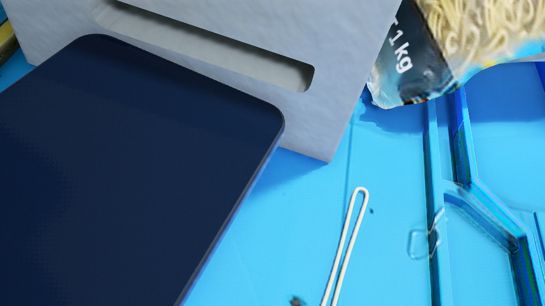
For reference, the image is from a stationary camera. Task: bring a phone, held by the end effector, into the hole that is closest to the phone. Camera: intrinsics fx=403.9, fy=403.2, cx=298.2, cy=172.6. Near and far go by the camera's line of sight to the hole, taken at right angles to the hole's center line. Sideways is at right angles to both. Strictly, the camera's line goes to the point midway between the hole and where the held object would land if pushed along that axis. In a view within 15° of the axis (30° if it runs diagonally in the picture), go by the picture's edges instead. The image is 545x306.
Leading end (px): (190,77)
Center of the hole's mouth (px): (201,45)
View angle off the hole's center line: 43°
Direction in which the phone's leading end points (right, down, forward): [0.36, -0.70, 0.62]
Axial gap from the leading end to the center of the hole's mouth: 10 mm
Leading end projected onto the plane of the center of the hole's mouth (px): (202,59)
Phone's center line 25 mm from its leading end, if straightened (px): (156,128)

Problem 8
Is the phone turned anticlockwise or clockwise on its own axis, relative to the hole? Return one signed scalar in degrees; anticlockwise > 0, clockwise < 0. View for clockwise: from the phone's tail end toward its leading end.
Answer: 0

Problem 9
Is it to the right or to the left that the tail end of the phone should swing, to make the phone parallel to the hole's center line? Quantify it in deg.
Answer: Right, 7°

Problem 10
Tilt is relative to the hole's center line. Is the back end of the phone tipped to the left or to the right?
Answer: left

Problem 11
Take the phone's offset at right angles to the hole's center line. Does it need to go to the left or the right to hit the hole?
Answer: left

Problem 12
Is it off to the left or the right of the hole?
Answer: right

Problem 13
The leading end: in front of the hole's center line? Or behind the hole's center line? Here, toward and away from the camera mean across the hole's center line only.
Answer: Behind
